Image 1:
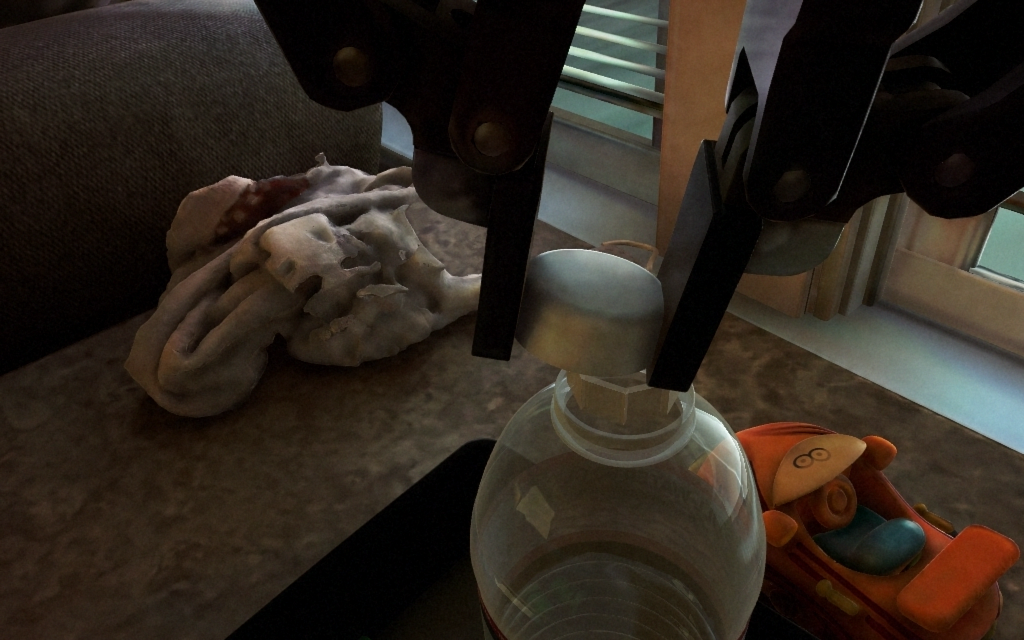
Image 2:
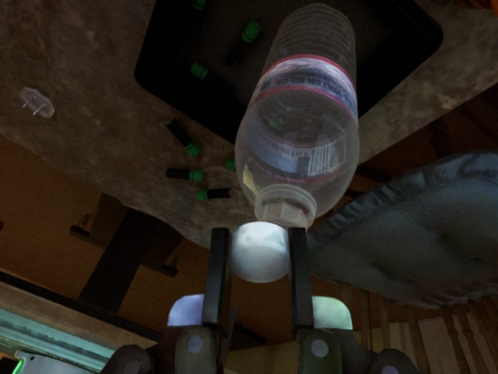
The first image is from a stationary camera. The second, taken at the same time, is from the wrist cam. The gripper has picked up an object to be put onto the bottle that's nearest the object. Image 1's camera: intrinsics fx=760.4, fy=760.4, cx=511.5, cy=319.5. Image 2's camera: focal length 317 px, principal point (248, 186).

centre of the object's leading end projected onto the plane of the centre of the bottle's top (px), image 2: (262, 232)
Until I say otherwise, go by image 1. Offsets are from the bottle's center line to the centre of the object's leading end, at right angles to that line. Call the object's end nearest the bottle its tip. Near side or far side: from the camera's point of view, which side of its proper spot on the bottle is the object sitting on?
Near side
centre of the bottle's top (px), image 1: (626, 353)
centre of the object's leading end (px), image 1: (584, 333)
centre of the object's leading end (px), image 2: (260, 244)
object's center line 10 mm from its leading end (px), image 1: (595, 284)
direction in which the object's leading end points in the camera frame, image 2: [0.04, -0.62, 0.78]
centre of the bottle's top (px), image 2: (280, 232)
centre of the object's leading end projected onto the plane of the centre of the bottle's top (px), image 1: (583, 358)
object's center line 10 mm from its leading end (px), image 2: (259, 263)
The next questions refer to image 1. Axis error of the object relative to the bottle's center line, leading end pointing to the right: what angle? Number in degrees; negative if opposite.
-10
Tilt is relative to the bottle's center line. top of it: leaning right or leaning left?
right
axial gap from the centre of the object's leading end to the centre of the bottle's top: 6 mm
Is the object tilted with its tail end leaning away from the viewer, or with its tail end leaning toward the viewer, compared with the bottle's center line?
away
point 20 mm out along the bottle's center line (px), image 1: (632, 261)
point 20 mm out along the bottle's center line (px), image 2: (272, 275)
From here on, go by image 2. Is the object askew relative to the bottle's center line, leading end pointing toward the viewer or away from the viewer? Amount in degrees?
10° away
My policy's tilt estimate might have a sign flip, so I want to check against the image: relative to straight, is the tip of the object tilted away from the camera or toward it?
The tip is tilted away from the camera.
